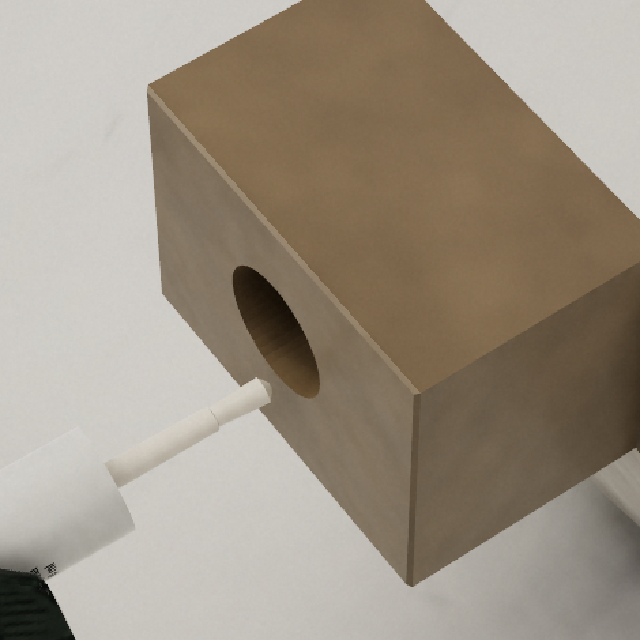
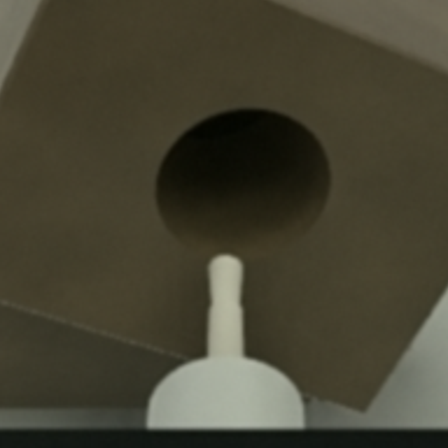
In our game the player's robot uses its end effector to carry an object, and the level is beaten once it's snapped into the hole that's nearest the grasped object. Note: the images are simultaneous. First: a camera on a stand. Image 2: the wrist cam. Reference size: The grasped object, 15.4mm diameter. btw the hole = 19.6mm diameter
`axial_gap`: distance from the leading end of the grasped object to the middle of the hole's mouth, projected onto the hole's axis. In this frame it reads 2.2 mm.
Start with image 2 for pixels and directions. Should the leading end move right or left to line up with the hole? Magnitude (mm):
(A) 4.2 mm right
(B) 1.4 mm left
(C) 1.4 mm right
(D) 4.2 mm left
A
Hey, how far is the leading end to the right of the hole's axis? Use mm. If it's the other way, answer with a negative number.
-4.2
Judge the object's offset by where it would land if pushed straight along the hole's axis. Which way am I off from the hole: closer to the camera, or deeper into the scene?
Deeper into the scene.
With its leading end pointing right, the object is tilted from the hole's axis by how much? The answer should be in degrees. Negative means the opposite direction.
8
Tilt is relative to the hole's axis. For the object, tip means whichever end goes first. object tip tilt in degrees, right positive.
8
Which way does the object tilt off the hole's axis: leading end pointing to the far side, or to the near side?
Near side
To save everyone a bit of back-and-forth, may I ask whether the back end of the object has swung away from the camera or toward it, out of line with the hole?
Away
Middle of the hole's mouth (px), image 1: [275, 332]
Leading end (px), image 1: [269, 386]
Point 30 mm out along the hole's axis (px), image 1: [81, 445]
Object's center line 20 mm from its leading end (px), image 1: [137, 460]
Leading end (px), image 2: [225, 263]
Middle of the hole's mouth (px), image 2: [243, 187]
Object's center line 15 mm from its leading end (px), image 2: [225, 350]
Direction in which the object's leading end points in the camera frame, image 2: [-0.03, -0.62, 0.78]
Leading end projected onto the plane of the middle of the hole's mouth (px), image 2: [222, 252]
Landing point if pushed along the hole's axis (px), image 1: [283, 377]
